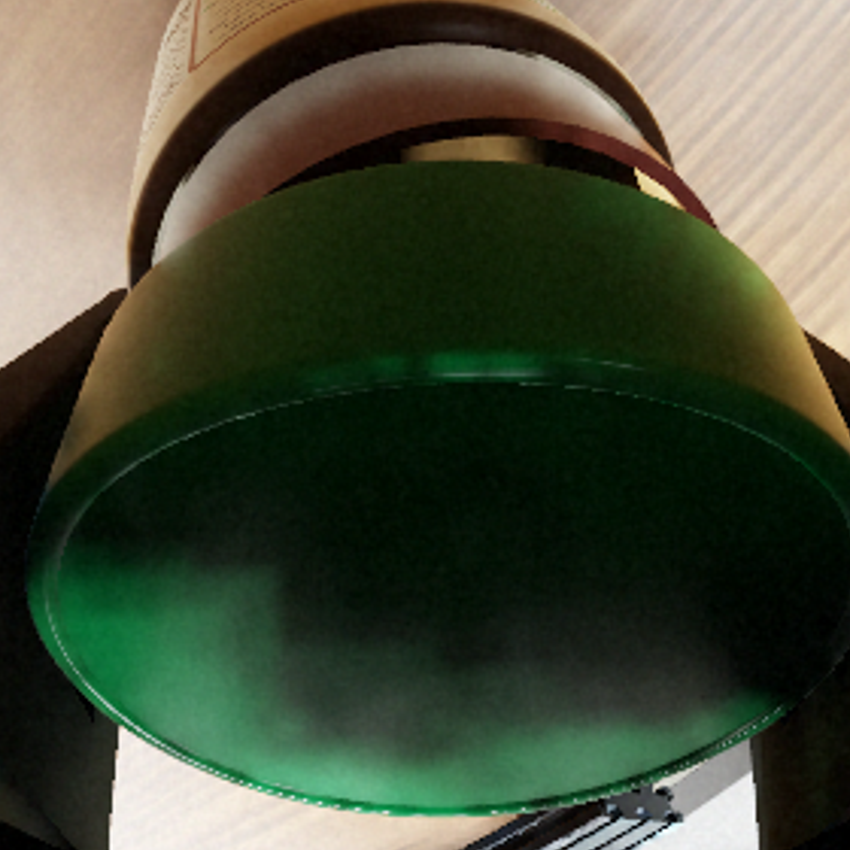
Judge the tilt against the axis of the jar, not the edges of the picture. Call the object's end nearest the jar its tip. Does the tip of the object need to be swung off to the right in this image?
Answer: No.
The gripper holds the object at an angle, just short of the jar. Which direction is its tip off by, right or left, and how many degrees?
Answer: Right, 12 degrees
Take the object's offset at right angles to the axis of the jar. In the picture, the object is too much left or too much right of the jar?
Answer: Too much left
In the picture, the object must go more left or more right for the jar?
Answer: More right
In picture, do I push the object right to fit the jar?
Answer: Yes
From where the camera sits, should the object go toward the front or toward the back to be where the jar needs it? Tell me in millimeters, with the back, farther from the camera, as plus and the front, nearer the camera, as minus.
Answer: -2.0 mm
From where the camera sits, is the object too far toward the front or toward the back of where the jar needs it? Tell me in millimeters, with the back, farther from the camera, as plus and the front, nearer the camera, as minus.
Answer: +2.0 mm
